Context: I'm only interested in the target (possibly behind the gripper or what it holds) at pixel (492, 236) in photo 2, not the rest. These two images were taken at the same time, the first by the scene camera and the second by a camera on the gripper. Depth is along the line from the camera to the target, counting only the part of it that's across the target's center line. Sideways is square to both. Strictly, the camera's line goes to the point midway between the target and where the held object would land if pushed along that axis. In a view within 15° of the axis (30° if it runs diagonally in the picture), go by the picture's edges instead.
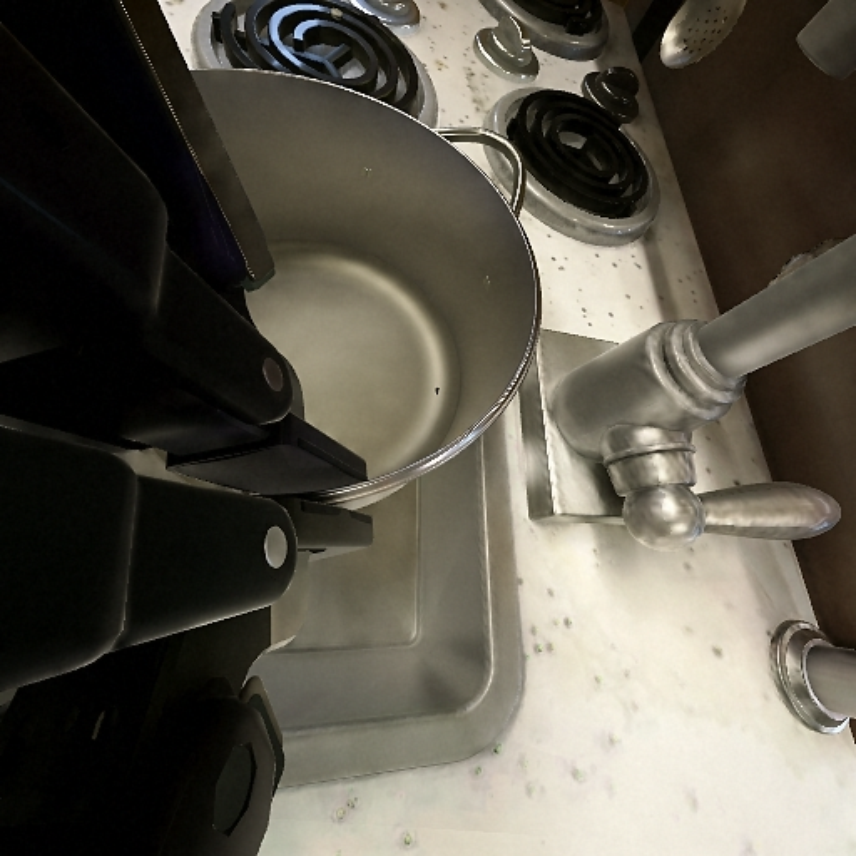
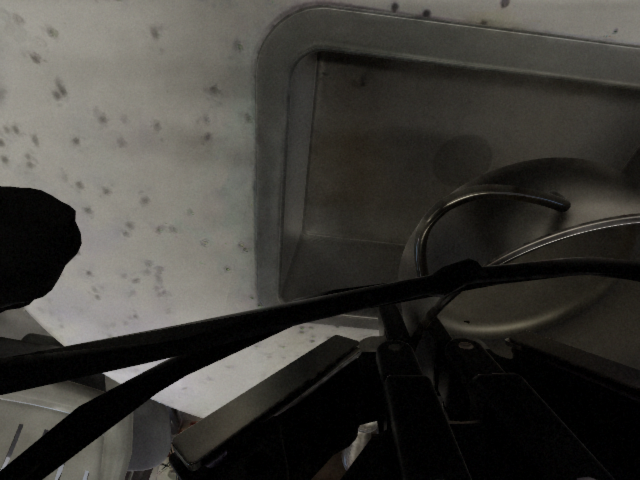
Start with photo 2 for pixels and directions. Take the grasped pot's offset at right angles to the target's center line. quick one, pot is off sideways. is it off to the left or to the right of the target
to the right
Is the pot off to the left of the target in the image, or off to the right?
It's off to the right.
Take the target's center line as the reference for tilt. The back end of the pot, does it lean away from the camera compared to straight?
No
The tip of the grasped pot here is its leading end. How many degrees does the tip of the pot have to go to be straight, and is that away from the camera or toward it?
1.8°, toward the camera
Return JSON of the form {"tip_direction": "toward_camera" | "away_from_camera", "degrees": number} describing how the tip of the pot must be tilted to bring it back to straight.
{"tip_direction": "toward_camera", "degrees": 1.8}
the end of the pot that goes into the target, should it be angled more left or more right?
right
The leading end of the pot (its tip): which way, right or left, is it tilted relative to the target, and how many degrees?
Left, 4.1°
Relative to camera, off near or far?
Far
